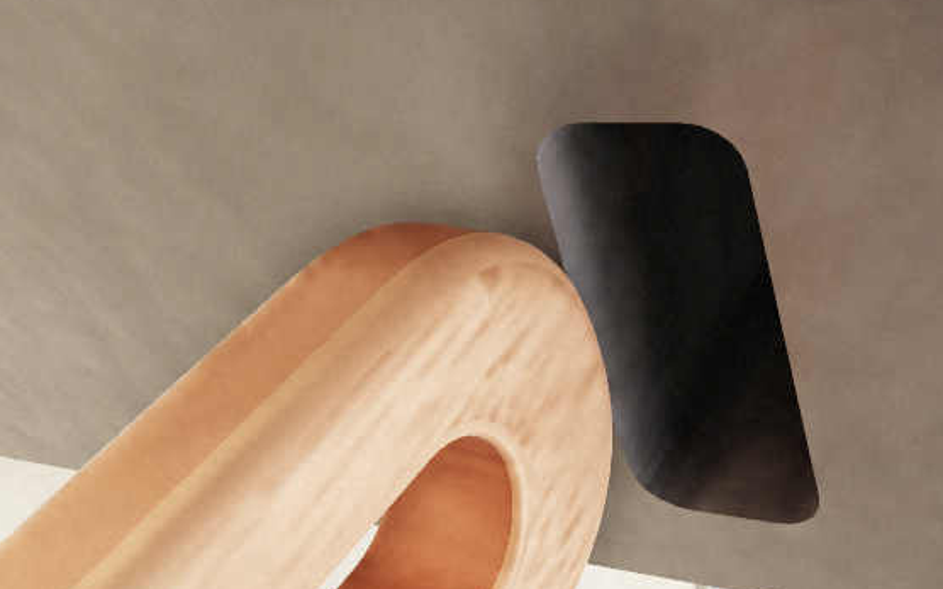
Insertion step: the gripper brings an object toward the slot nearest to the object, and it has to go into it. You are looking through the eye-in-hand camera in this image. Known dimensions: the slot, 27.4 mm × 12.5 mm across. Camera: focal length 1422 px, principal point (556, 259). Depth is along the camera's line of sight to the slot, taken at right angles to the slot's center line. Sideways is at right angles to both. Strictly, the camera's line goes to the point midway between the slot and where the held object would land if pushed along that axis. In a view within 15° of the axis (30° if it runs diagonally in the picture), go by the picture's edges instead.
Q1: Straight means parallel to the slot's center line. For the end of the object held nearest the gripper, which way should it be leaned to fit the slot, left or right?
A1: right
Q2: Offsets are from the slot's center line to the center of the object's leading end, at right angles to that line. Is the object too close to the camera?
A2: No.
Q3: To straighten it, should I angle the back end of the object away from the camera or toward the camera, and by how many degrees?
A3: Toward the camera, 4 degrees
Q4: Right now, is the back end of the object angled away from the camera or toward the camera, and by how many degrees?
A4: Away from the camera, 4 degrees
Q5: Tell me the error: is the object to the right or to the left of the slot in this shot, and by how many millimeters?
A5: To the left, 6.5 millimeters
